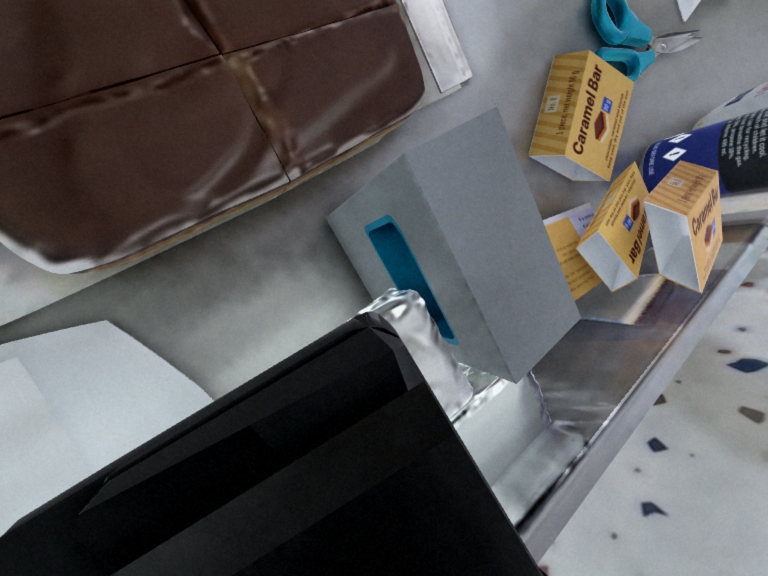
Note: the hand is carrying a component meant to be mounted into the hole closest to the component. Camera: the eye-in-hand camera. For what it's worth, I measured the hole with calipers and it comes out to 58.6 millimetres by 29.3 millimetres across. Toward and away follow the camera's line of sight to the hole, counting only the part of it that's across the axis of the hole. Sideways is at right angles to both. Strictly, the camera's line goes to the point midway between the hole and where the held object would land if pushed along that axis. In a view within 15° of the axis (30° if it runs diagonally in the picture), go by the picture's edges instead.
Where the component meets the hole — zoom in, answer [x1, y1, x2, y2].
[260, 160, 620, 520]
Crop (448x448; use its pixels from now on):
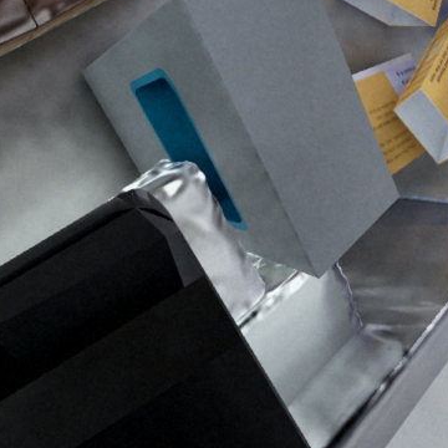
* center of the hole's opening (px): (186, 154)
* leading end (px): (218, 220)
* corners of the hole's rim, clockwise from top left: (132, 89), (166, 75), (245, 225), (201, 213)
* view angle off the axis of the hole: 65°

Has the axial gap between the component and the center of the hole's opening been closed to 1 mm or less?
no
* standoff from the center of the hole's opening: 5 mm
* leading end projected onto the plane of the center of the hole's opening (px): (228, 212)
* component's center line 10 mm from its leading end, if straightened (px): (198, 237)

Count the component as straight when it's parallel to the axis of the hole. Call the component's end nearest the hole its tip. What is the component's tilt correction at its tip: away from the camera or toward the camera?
The tip needs 2° away from the camera.

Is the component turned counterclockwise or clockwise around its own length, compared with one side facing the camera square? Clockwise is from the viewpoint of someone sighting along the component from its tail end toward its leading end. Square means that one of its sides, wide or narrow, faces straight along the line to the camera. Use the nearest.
clockwise

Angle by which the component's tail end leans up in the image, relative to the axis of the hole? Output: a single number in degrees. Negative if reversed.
0
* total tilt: 2°
